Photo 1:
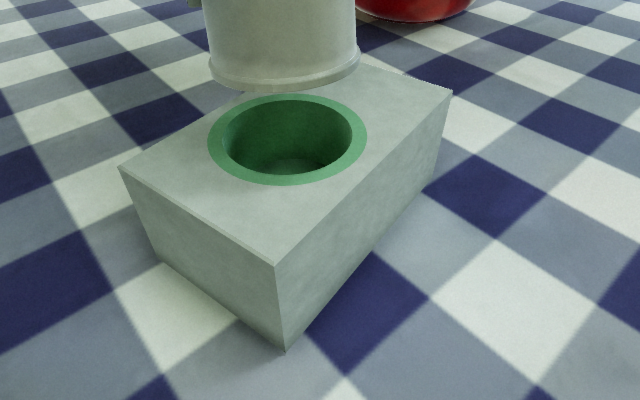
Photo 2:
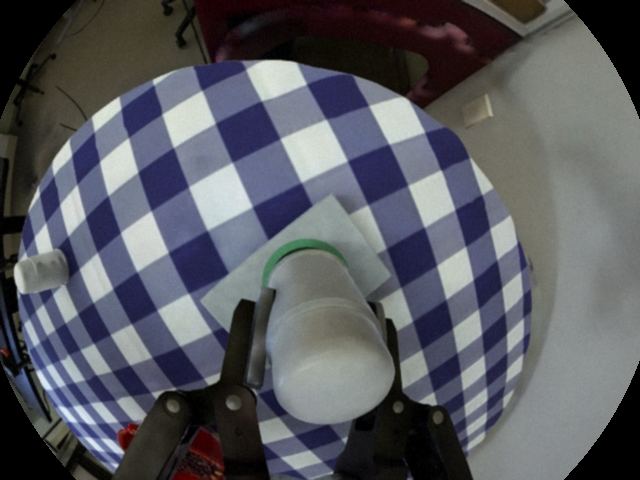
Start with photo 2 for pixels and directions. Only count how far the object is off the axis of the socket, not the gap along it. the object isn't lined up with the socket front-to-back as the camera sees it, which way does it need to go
back, away from the camera
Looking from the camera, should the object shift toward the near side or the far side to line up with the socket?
Far side
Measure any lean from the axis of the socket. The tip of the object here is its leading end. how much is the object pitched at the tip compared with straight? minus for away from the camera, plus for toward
+6°
